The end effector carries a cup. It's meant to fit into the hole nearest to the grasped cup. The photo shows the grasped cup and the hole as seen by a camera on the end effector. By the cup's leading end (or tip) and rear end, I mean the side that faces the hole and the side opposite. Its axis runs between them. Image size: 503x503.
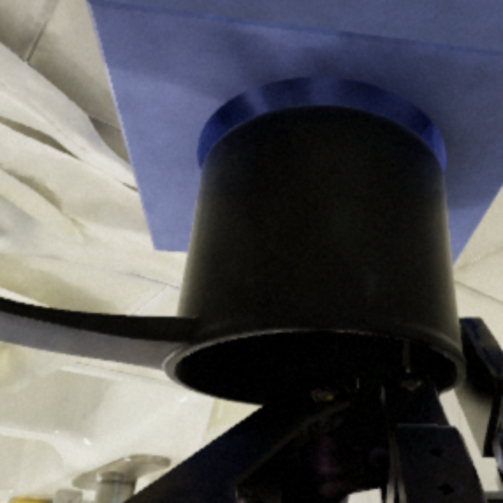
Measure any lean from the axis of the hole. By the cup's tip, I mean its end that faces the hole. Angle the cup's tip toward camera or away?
away
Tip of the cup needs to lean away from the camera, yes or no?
Yes
